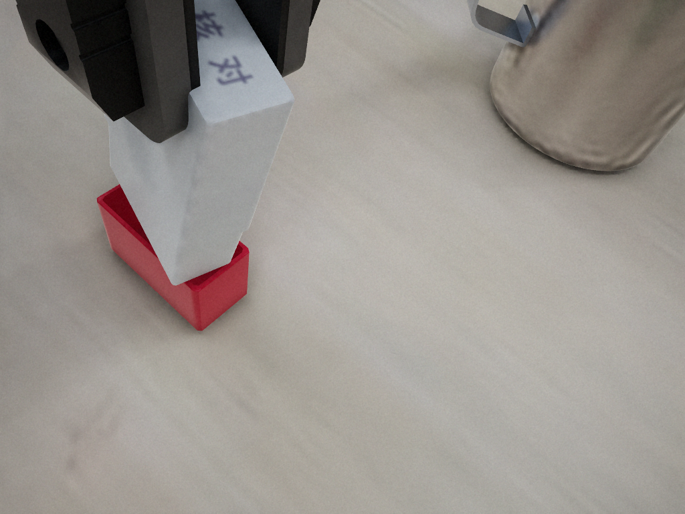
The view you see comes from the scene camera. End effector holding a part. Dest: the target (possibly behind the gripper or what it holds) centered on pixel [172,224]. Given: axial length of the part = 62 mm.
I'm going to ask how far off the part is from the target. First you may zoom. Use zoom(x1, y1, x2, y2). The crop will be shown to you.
zoom(20, 0, 420, 400)
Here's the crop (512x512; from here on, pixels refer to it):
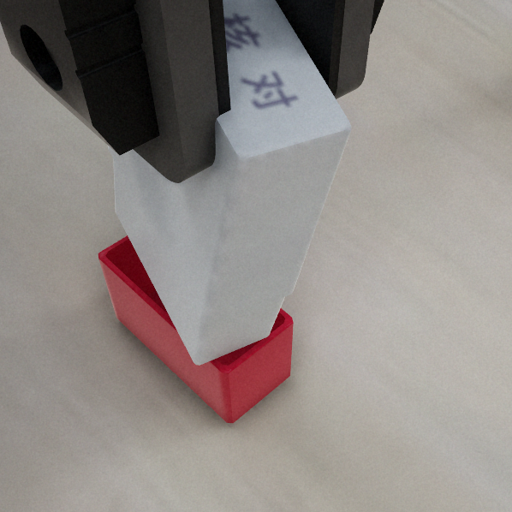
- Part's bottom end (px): [192, 272]
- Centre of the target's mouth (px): [195, 287]
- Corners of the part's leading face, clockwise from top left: [113, 208], [189, 186], [271, 335], [195, 366]
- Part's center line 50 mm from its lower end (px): [220, 95]
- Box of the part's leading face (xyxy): [113, 186, 271, 366]
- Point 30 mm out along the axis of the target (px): [180, 175]
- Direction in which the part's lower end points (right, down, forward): [-0.33, 0.39, 0.86]
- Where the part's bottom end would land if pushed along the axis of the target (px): [194, 288]

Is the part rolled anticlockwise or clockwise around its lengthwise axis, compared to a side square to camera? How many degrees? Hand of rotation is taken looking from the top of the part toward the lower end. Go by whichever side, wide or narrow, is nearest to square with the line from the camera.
Anticlockwise, 33°

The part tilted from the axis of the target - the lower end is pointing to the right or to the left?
Left

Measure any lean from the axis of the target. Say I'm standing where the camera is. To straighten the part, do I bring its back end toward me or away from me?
Away

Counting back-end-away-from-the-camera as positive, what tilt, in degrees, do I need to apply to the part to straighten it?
11 degrees

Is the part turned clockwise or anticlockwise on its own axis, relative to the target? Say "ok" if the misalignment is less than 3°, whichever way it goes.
Clockwise
